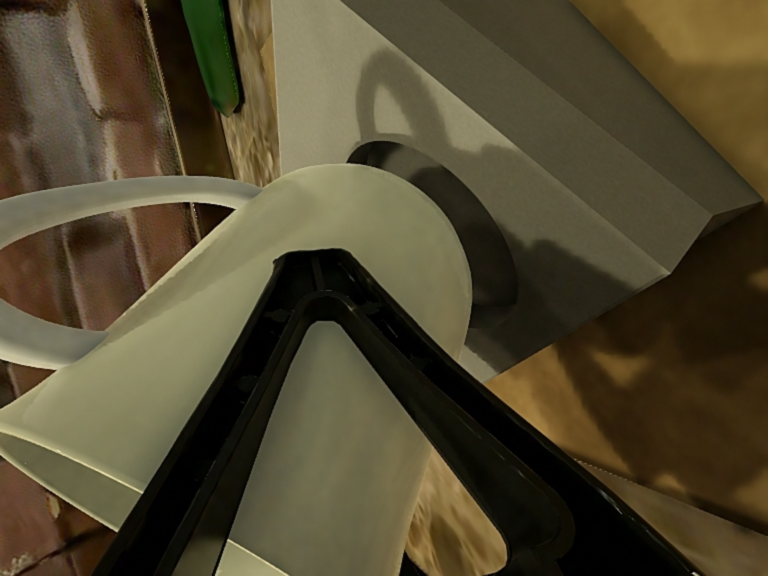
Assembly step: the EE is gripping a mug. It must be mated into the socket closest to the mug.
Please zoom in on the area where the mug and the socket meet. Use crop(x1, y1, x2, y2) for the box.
crop(80, 0, 550, 470)
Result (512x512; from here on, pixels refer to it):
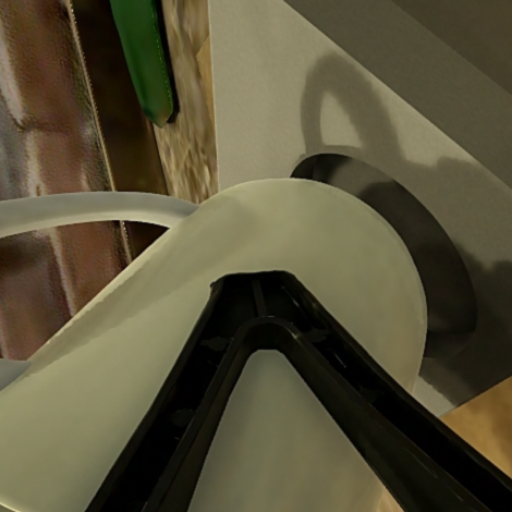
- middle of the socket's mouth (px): [371, 265]
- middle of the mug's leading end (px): [316, 272]
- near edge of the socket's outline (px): [434, 217]
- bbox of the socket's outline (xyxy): [286, 153, 476, 357]
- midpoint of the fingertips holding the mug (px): [258, 403]
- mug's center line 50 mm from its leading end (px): [237, 400]
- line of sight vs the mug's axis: 47°
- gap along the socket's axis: 14 mm
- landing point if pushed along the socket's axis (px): [348, 245]
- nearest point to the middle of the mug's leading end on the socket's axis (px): [340, 293]
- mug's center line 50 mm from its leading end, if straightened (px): [186, 381]
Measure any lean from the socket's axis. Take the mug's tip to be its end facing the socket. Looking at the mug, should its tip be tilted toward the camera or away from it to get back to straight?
toward
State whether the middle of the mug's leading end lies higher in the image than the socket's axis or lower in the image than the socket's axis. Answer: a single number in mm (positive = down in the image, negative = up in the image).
-10
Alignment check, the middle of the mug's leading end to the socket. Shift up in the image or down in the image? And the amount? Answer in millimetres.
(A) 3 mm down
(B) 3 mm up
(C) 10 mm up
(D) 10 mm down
D
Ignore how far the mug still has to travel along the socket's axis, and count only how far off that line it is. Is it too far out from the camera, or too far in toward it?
Too far out from the camera, 3 mm.
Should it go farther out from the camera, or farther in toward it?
Farther in toward the camera, 3 mm.
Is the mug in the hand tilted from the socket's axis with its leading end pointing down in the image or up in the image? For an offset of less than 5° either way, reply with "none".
up
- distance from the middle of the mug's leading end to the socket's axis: 10 mm
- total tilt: 23°
